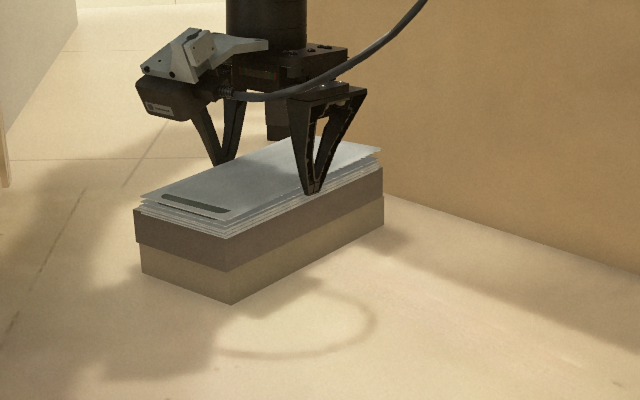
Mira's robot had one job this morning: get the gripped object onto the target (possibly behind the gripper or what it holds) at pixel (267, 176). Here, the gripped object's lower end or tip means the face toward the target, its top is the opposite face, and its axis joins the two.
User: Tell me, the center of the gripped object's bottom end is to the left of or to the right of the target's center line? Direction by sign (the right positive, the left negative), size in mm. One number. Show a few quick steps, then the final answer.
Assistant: Lower end at (267, 172), target at (267, 176)
Gap along the axis ≈ 5.1 mm
Pushed straight on, it lands at (267, 178)
Its miss has a component of 0.2 px to the left
Scale that way ≈ 1.33 px/mm
Offset = 0.2 / 1.33 = 0.2 mm
So: -0.2
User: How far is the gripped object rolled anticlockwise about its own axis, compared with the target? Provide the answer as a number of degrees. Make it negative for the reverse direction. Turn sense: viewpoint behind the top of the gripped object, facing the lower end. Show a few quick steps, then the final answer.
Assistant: Across its lower end, its midline runs from (227, 162) to (310, 182)
Matched to the target, that would run from (226, 163) to (311, 182)
So it's rolled about 0°
So: 0
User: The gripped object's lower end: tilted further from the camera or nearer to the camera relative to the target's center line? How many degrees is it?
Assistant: further, 1°
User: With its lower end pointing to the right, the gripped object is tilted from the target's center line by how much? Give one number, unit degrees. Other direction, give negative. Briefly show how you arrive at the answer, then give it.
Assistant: Lower end at (267, 172)
10 mm back along its center line: (266, 159)
If it were straight, that would be at (267, 159)
The difference has a component of 0.2 px to the left
At about 1.35 px/mm, that's 0.2 / 1.35 = 0.1 mm
Its top leans asin(0.1 / 10) = 1° that way, so its lower end points to the right
So: 1
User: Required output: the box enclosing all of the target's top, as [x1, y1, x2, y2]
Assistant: [142, 140, 379, 223]
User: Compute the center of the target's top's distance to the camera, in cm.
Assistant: 67.6 cm
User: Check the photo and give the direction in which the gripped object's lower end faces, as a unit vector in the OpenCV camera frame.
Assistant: [0.04, 0.93, 0.36]
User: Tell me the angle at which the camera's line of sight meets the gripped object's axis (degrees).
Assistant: 71°
